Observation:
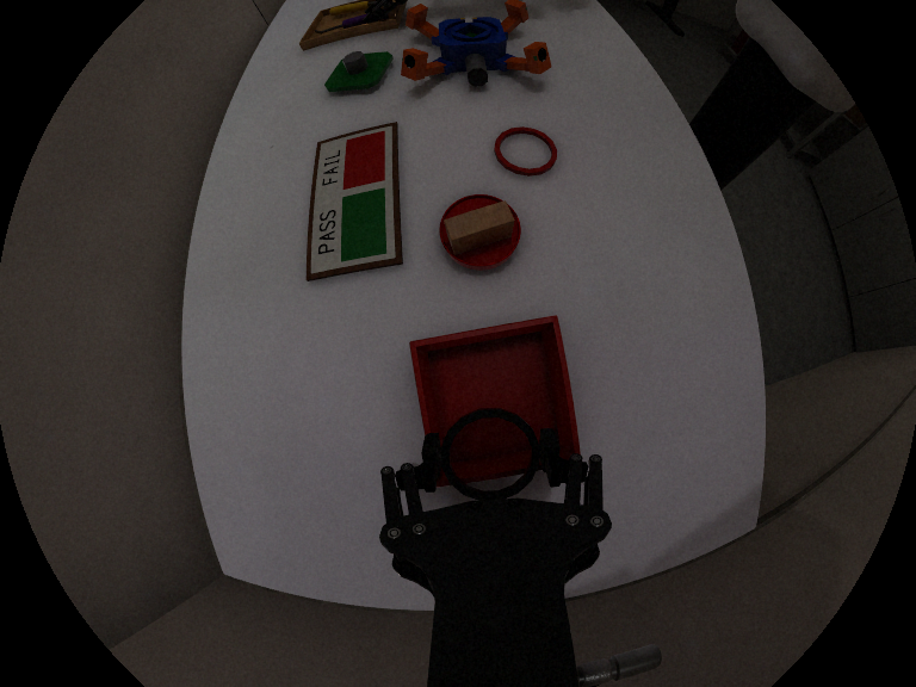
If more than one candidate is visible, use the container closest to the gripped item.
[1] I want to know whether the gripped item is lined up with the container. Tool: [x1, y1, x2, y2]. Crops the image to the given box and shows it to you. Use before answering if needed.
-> [330, 250, 720, 640]
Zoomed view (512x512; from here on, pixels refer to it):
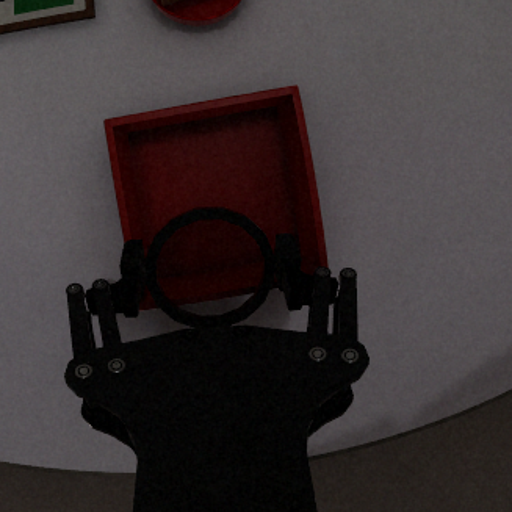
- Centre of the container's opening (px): (219, 201)
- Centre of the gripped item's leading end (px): (210, 268)
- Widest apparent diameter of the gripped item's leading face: 128 px
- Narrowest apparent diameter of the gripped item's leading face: 117 px
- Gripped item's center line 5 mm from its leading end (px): (210, 271)
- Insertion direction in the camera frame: [0.07, 0.09, 0.99]
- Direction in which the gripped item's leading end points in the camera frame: [0.07, 0.02, 1.00]
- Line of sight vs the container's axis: 6 degrees

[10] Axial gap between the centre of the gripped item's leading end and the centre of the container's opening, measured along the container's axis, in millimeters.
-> Hard to tell from nearly end-on: roughly 0 to 20 mm. A look from the side would settle it.
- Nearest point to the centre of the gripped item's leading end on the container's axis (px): (219, 202)
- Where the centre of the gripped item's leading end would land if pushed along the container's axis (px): (209, 265)

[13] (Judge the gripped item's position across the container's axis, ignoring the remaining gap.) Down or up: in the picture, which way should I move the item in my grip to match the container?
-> up

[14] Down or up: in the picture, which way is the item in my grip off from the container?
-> down

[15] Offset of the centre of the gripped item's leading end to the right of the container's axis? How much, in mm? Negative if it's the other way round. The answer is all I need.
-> -4.0

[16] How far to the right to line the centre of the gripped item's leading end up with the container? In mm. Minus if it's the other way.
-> 4.0

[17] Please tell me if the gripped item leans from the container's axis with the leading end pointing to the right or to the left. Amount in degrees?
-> Unclear from this view: probably between 5 degrees left and 23 degrees right. I'd look again from closer, or from another side.

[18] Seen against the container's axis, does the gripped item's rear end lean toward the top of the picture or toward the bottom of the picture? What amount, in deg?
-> Can't tell exactly from this view: probably between 13 degrees up and 15 degrees down. I'd look again from closer, or from another side.
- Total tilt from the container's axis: 4 degrees
